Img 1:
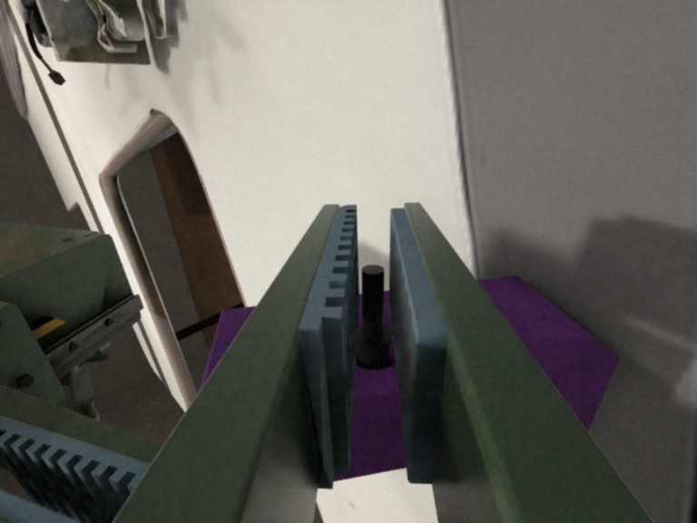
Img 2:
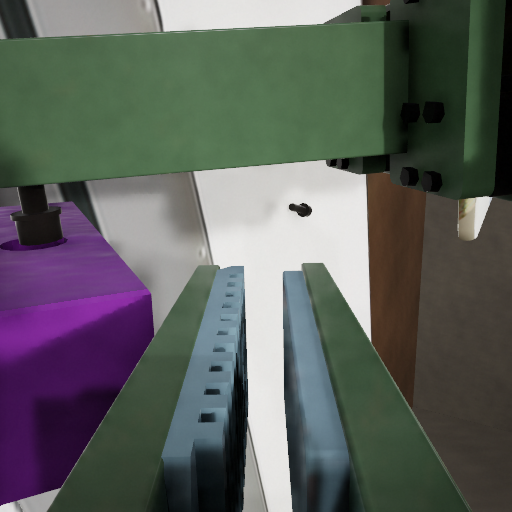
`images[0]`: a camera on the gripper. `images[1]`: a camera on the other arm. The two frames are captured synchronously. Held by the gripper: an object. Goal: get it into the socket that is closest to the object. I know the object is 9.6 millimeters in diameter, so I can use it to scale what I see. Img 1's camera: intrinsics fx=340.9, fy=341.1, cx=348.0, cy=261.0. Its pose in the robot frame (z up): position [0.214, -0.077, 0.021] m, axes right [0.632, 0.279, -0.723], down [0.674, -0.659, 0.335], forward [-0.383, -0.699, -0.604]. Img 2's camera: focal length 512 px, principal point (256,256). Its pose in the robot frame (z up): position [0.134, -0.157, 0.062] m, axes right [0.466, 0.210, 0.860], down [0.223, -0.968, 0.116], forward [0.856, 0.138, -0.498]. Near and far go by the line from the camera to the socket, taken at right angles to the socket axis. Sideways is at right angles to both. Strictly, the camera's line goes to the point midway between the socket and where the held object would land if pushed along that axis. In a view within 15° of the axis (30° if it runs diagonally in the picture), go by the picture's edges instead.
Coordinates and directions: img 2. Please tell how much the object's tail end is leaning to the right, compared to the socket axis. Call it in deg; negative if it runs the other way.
-4
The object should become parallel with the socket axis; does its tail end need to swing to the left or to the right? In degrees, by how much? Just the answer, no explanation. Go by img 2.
Right, 4 degrees
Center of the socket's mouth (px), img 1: (373,351)
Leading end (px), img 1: (373,354)
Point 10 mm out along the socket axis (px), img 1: (374,319)
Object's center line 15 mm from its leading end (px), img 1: (373,300)
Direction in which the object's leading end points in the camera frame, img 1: [0.03, 0.92, 0.39]
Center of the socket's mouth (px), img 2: (34,243)
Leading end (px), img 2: (41,240)
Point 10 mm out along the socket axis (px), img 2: (27,193)
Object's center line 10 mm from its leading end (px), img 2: (31,191)
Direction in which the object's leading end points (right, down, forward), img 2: [0.09, 0.96, 0.28]
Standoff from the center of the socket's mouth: 0.5 mm
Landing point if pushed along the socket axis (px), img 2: (42,242)
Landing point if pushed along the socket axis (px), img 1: (373,355)
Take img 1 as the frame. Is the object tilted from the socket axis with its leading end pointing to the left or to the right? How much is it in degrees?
0 degrees
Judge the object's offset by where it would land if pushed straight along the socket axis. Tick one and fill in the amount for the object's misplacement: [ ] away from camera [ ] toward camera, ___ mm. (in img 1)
Toward camera, 1.6 mm
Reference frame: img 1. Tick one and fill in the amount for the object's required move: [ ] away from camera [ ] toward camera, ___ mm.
Away from camera, 1.6 mm
